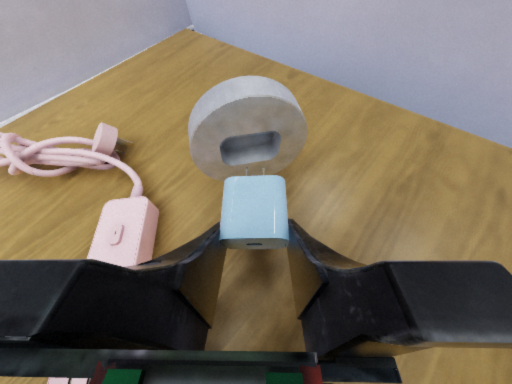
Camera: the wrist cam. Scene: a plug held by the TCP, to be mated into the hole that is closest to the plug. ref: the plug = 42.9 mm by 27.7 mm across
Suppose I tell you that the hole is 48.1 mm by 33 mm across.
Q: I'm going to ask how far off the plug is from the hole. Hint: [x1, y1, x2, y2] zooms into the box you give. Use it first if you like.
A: [180, 90, 350, 260]
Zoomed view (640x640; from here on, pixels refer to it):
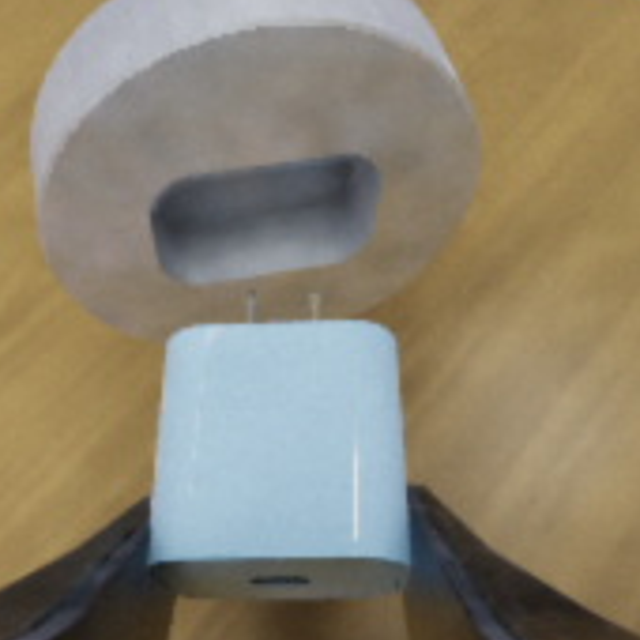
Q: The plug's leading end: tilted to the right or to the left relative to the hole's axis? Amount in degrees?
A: Right, 13°
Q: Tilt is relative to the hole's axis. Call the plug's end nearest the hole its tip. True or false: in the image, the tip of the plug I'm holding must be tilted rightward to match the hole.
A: False
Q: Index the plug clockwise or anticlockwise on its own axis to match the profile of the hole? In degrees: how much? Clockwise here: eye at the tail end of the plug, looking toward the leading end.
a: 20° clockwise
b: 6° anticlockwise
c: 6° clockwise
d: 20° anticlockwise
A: c
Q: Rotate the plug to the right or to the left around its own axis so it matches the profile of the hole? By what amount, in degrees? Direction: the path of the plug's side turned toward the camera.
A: Right, 6°
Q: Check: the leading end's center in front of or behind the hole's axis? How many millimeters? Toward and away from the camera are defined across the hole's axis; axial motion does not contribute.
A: Behind, 2.3 mm
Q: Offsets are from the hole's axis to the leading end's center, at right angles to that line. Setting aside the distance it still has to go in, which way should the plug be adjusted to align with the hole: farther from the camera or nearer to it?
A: Nearer
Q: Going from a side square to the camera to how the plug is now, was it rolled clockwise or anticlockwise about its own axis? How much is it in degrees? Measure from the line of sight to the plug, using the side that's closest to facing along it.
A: Anticlockwise, 5°
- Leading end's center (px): [283, 292]
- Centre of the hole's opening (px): [267, 224]
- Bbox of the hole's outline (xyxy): [151, 154, 380, 284]
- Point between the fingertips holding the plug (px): [283, 478]
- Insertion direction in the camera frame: [-0.22, -0.84, 0.50]
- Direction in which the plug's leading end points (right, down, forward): [0.01, -0.88, 0.48]
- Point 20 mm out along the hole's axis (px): [288, 298]
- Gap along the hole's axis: 16.7 mm
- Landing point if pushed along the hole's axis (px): [266, 232]
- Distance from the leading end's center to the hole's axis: 2.4 mm
